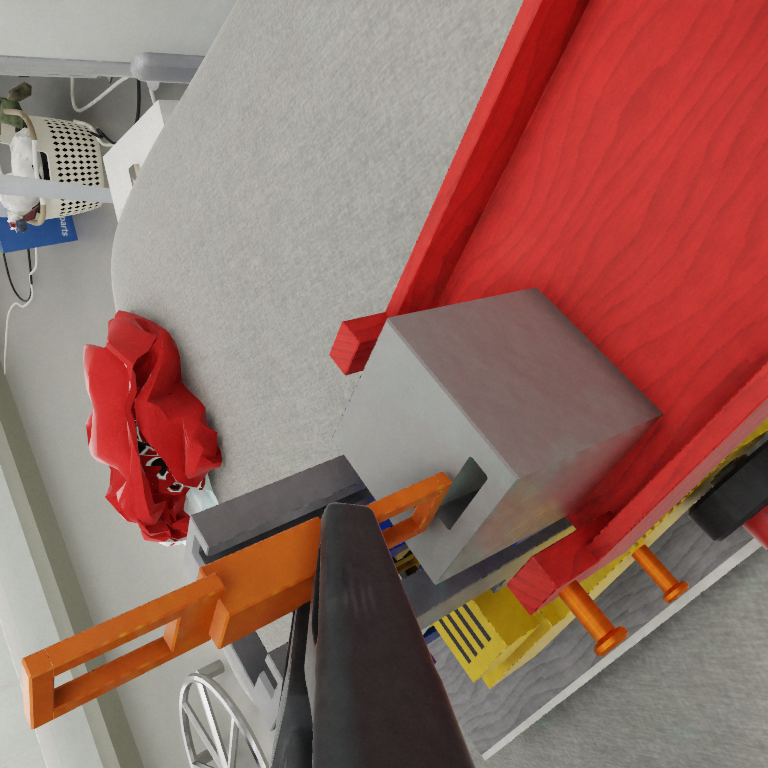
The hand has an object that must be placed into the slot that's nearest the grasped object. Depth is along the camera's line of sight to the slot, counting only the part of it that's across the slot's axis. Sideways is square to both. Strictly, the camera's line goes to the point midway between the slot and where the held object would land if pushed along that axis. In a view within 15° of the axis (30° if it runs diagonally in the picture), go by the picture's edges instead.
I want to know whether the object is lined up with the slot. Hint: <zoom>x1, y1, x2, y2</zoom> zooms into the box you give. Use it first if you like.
<zoom>180, 360, 540, 720</zoom>
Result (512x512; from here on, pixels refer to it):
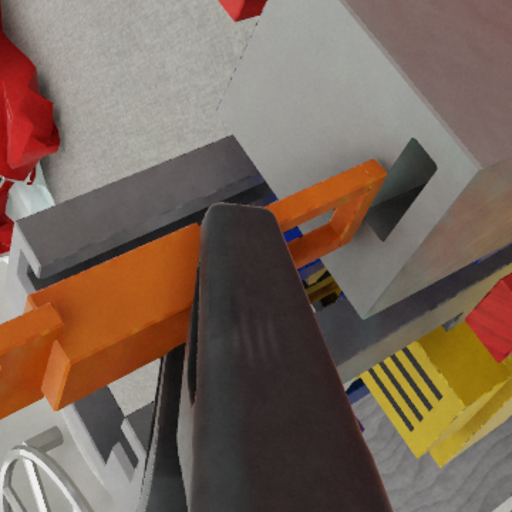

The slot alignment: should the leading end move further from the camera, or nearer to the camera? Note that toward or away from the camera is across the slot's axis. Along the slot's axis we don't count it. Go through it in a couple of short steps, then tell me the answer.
Leading end at [362, 201], slot at [397, 191]
Gap along the axis ≈ 0.9 mm
Pushed straight in, it lands at [367, 198]
Its miss has a component of 30.7 px further from the camera
Scale that way ≈ 4.84 px/mm
Offset = 30.7 / 4.84 = 6.3 mm
Answer: Nearer

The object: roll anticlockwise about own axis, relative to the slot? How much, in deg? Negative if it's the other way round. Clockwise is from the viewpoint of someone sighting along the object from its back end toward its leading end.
4

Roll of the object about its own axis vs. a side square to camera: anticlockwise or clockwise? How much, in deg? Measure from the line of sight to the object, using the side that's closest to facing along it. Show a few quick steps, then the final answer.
Across its leading end, its midline runs from [355, 192] to [369, 209]
Square to the camera, that would run from [357, 190] to [367, 211]
So it's rolled about 24° anticlockwise
Answer: 24° anticlockwise
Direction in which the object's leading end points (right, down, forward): [0.75, -0.24, 0.62]
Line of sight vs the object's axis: 52°
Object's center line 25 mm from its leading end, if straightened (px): [209, 266]
